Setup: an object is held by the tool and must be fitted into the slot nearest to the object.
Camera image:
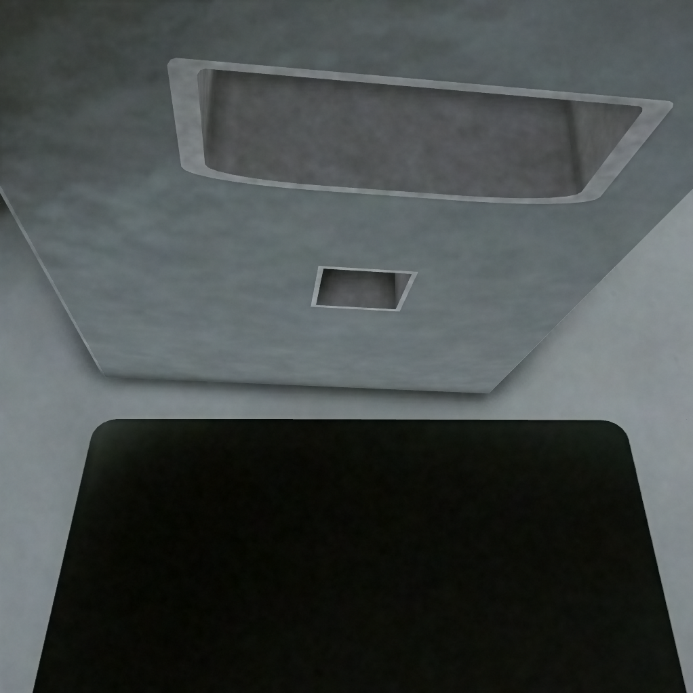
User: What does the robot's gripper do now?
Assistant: Tilt the object's back end 13 degrees farther from the camera, pivoting on its leading end. Roll it 9 degrees clockwise, as seen from its back end. Move the object 5.0 mm right and 2.8 mm farther from the camera. Then push it straight in.
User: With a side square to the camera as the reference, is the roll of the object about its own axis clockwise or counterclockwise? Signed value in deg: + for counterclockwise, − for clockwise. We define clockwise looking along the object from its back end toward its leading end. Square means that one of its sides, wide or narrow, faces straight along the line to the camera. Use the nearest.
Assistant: 1
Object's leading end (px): [358, 460]
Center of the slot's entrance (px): [409, 144]
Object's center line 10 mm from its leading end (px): [357, 584]
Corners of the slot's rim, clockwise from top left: [196, 67], [645, 106], [572, 203], [206, 177]
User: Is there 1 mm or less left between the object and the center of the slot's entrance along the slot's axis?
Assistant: No
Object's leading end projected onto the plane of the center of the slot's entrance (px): [358, 128]
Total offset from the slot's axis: 5.7 mm
